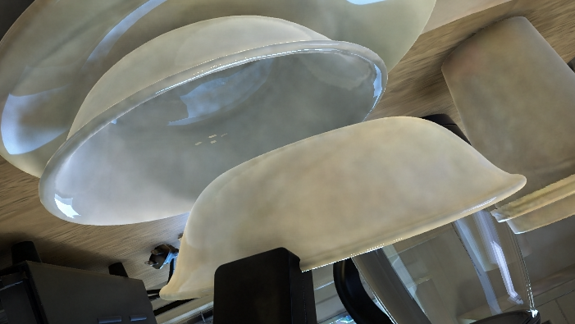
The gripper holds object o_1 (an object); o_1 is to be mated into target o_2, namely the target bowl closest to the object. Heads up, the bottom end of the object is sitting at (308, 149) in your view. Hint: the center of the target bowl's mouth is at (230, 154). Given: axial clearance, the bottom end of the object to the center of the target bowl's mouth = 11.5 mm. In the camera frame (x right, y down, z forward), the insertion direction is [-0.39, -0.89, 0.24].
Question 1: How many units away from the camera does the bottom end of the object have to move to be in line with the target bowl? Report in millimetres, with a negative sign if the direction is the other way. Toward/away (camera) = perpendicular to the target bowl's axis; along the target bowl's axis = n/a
1.3
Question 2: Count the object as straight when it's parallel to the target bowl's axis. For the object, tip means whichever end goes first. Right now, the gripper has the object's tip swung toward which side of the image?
Right
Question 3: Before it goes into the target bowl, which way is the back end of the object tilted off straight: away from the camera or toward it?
The back end is tilted 10° away from the camera.
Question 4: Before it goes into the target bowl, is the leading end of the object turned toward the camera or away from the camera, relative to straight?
toward
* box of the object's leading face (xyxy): [211, 112, 405, 181]
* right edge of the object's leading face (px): (402, 118)
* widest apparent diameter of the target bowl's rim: 342 px
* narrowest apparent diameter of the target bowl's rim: 120 px
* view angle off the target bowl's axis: 71°
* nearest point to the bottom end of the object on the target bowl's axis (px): (240, 179)
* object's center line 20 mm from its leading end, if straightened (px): (328, 195)
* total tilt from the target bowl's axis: 11°
